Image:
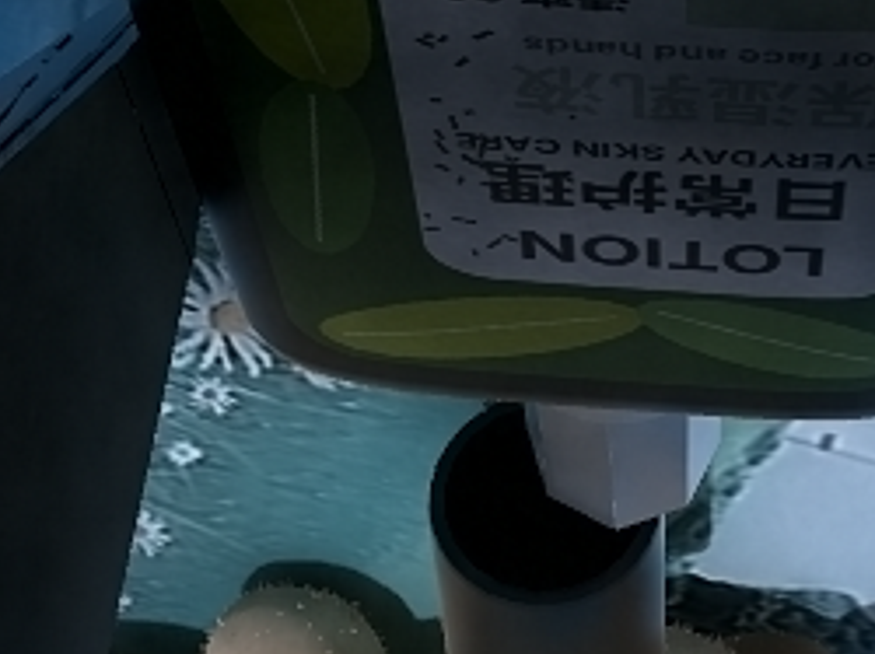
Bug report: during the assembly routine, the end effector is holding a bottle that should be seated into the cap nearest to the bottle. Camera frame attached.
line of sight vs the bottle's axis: 23°
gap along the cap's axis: 9.4 mm
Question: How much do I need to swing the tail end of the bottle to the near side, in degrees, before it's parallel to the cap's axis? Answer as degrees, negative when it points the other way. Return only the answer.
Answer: -9
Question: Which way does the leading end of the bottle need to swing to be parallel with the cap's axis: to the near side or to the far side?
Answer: near side
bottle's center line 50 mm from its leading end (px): [610, 140]
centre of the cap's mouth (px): [546, 494]
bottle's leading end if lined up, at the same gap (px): [542, 435]
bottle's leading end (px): [623, 433]
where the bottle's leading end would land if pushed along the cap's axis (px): [625, 492]
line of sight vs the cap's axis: 31°
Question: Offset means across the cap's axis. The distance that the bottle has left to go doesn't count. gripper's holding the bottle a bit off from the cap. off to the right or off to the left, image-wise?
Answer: to the right
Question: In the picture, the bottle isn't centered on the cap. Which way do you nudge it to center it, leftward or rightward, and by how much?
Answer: Leftward, 7.0 mm
